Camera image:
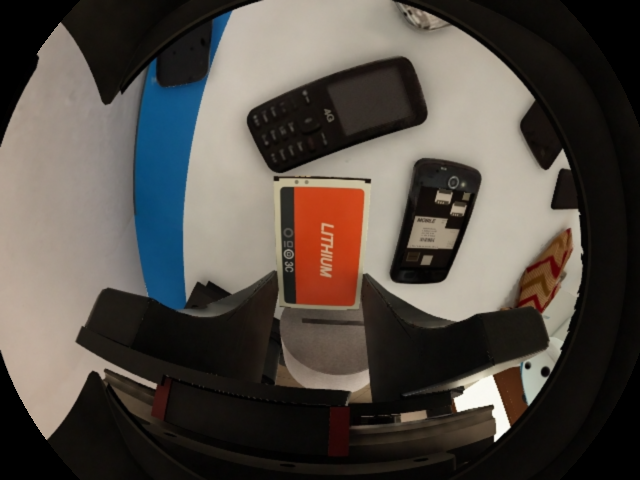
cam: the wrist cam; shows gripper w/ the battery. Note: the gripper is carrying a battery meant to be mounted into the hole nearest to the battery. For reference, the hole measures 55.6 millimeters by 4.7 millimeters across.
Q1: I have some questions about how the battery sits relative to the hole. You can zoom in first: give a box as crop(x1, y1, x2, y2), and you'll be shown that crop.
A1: crop(180, 130, 420, 370)
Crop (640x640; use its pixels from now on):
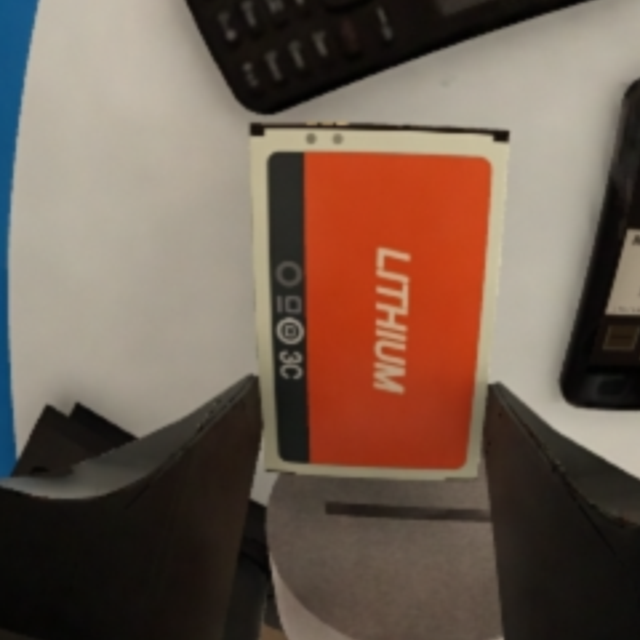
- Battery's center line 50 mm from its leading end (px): [374, 291]
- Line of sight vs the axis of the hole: 38°
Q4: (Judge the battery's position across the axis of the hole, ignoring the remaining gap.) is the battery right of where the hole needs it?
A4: no
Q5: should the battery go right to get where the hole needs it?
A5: yes
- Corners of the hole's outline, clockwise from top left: [324, 501], [516, 509], [517, 522], [322, 514]
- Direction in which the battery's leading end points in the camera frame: [-0.02, 0.94, 0.34]
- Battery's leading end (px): [370, 473]
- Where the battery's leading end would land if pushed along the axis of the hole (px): [367, 517]
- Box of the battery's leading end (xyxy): [267, 463, 474, 480]
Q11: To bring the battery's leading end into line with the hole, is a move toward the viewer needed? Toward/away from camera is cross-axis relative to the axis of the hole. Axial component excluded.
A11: No
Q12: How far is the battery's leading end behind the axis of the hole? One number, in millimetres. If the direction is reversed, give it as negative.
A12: -4
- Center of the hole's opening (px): [421, 513]
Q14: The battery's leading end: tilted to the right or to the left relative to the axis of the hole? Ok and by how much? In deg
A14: Right, 2°
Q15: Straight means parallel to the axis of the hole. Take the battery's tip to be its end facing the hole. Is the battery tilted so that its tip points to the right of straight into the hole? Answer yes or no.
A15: yes
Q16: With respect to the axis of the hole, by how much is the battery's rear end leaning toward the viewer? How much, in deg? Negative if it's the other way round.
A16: -13
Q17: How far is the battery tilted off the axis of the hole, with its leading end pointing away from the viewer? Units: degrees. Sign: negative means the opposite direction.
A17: -13
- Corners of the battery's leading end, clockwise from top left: [269, 463], [472, 471], [474, 480], [267, 471]
